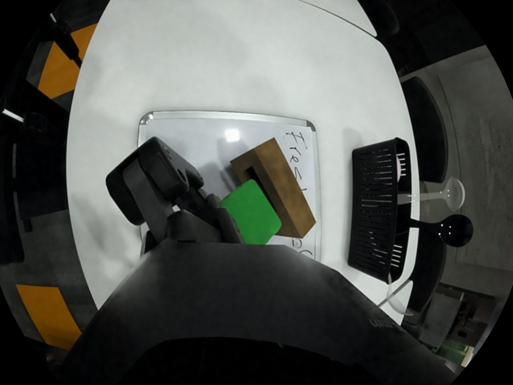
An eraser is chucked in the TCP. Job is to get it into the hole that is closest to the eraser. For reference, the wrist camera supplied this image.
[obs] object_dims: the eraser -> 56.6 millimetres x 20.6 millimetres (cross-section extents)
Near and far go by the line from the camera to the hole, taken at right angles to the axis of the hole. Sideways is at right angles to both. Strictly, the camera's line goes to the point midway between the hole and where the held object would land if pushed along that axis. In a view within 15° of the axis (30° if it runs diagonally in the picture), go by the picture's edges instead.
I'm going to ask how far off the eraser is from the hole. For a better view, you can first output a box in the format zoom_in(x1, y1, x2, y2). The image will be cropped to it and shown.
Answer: zoom_in(220, 140, 340, 260)
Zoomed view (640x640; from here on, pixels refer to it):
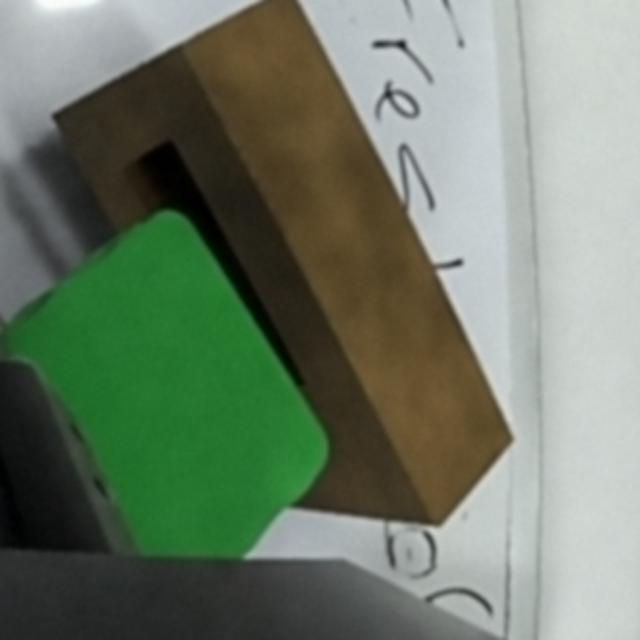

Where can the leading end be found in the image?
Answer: (229, 337)

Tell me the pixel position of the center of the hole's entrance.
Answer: (211, 271)

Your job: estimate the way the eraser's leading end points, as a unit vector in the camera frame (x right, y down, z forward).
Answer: [0.63, -0.52, 0.57]

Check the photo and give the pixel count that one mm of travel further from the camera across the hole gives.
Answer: 2.5

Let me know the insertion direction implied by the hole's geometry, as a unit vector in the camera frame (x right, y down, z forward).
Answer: [0.69, -0.52, 0.51]

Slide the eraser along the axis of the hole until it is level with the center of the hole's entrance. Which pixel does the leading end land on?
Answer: (283, 292)

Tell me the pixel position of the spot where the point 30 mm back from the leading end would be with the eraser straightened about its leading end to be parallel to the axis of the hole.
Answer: (111, 432)

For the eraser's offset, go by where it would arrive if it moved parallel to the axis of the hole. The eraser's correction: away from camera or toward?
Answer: Away from the camera.

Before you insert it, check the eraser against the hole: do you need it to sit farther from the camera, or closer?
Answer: Farther

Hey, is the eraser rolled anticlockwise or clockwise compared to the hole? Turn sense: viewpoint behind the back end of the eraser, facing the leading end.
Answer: anticlockwise

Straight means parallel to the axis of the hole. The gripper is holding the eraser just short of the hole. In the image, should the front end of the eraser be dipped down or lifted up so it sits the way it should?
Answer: down

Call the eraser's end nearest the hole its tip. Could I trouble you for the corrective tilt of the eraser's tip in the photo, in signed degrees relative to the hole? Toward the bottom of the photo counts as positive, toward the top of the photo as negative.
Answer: +2.2°

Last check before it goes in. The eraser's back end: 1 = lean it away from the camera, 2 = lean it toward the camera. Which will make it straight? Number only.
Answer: 1

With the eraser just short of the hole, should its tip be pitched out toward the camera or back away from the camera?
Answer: Out toward the camera

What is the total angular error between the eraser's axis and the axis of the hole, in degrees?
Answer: 4.7 degrees
